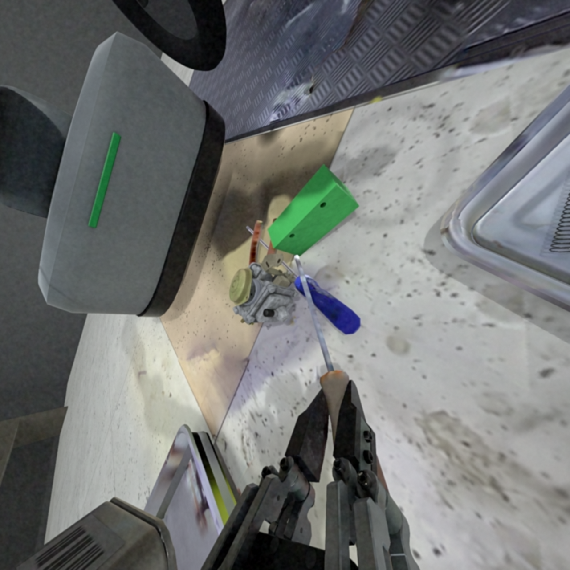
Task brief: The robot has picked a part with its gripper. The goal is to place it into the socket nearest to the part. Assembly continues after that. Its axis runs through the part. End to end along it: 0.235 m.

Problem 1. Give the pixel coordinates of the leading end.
(296, 256)
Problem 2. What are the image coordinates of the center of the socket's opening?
(292, 235)
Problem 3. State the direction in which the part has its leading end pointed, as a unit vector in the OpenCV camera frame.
[-0.17, -0.83, 0.53]
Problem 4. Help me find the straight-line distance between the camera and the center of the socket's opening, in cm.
23.5 cm
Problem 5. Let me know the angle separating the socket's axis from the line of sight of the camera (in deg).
52°
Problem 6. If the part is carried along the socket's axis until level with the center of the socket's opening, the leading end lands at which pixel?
(290, 240)
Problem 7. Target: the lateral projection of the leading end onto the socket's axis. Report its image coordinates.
(298, 251)
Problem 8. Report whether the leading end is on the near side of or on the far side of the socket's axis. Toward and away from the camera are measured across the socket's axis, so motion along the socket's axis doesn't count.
Far side
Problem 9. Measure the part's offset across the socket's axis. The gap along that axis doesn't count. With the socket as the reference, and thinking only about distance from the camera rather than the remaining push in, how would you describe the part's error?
Further from the camera than the target
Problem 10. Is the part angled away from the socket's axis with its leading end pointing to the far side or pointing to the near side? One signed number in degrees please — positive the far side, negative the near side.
+9
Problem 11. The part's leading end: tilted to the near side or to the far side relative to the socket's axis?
Far side
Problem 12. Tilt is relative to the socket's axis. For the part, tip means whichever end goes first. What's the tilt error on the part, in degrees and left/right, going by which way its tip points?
4° right
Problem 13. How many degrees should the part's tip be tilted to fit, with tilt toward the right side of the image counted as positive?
-4°
